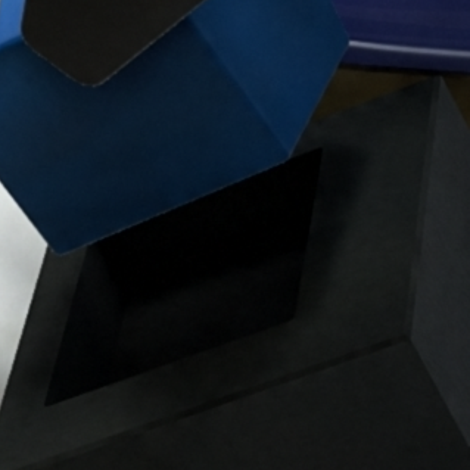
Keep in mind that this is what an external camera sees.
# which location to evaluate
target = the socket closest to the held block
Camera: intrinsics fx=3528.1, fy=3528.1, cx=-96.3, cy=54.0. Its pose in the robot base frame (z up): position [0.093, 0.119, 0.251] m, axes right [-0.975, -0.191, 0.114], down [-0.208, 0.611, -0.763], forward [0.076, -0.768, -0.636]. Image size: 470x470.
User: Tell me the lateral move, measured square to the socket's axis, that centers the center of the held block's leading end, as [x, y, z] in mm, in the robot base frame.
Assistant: [8.9, -1.0, -7.1]
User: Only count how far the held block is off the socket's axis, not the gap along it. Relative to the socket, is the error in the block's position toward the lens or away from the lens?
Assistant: Toward the lens
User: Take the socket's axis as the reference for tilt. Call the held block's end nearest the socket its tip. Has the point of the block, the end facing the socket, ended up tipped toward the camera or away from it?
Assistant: Toward the camera
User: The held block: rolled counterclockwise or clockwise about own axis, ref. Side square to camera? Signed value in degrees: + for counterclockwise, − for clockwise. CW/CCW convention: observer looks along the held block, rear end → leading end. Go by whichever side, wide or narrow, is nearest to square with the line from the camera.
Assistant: -24
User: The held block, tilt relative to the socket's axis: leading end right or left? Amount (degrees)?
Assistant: right, 1 degree
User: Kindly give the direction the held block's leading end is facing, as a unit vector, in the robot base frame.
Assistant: [-0.65, 0.27, -0.71]
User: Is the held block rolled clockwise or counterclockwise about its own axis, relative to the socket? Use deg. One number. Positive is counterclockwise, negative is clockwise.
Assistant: -4
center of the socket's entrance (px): (187, 273)
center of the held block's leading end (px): (207, 149)
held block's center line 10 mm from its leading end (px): (167, 81)
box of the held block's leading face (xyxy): [55, 41, 353, 260]
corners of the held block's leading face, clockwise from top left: (133, 137), (353, 41), (290, 162), (55, 260)
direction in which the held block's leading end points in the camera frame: [0.50, 0.84, 0.20]
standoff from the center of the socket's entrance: 16 mm
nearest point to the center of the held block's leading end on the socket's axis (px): (129, 171)
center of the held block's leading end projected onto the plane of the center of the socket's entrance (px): (265, 252)
